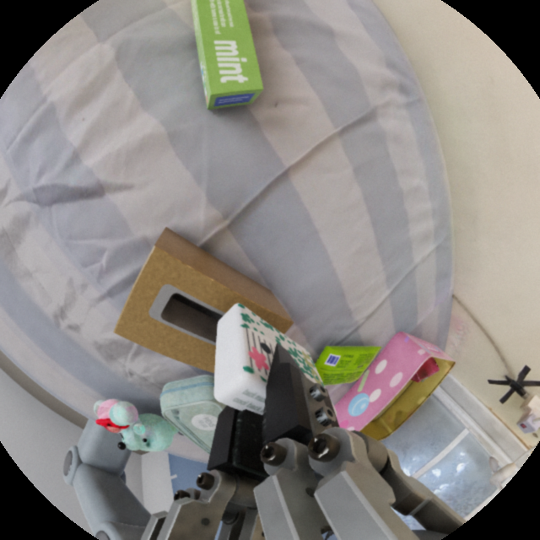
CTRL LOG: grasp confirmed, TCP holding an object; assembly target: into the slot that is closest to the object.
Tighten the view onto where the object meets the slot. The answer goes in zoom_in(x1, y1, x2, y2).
zoom_in(100, 180, 410, 490)
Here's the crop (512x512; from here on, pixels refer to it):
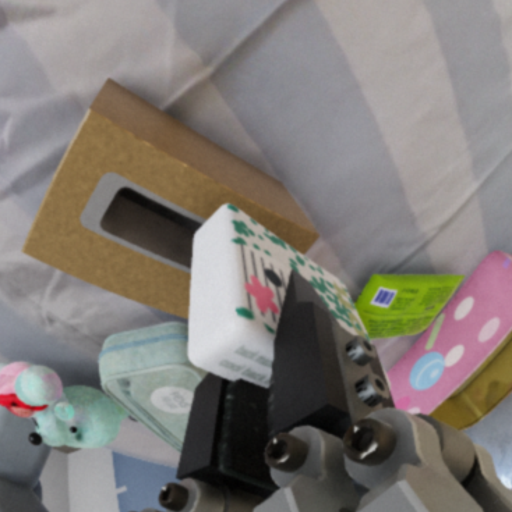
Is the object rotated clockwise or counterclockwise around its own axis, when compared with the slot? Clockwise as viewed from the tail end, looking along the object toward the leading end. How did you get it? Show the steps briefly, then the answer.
Across its leading end, its midline runs from (257, 276) to (291, 245)
Matched to the slot, that would run from (259, 277) to (289, 244)
So it's rolled about 6° clockwise
=> clockwise
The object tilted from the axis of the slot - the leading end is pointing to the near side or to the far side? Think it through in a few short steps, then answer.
Leading end at (274, 261)
10 mm back along its center line: (278, 280)
If it were straight, that would be at (283, 280)
The difference has a component of 1.5 px to the near side
At about 2.14 px/mm, that's 1.5 / 2.14 = 0.7 mm
Its tail end leans asin(0.7 / 10) = 4° that way, so its leading end points to the far side
=> far side
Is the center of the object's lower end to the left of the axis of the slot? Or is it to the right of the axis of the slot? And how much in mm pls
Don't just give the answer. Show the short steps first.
Leading end at (274, 261), slot at (180, 240)
Gap along the axis ≈ 21.5 mm
Pushed straight in, it lands at (256, 226)
Its miss has a component of 77.5 px right
Scale that way ≈ 2.63 px/mm
Offset = 77.5 / 2.63 = 29.5 mm
=> 29.5 mm right
